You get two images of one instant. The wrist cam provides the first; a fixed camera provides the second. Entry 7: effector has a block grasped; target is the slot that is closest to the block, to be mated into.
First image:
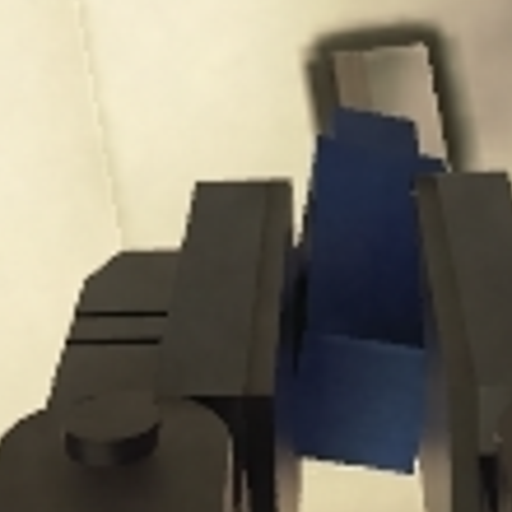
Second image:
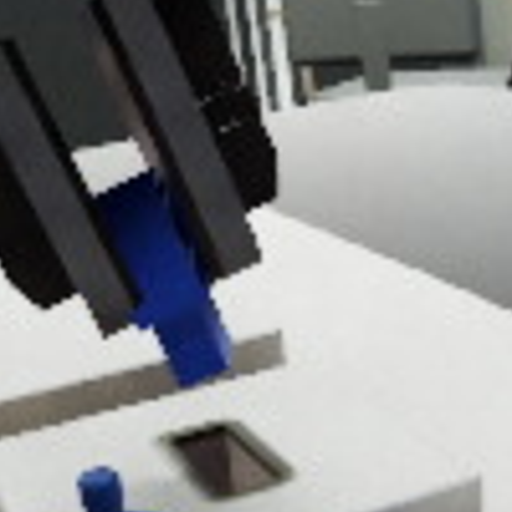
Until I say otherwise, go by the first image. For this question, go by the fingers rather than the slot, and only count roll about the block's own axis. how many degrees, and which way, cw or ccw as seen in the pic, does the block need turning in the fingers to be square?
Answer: 11° ccw
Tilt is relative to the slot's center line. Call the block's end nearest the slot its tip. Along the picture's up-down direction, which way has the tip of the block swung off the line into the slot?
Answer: Upward
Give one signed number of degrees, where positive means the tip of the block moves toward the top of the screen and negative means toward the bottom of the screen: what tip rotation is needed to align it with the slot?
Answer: -11
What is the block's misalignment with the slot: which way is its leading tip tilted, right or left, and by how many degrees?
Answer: Left, 15 degrees
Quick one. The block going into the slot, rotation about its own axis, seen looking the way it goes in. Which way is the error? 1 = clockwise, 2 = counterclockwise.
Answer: 1
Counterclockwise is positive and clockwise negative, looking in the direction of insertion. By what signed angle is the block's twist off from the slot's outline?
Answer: -20°
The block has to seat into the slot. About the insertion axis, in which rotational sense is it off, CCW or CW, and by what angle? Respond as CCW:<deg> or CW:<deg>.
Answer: CW:20
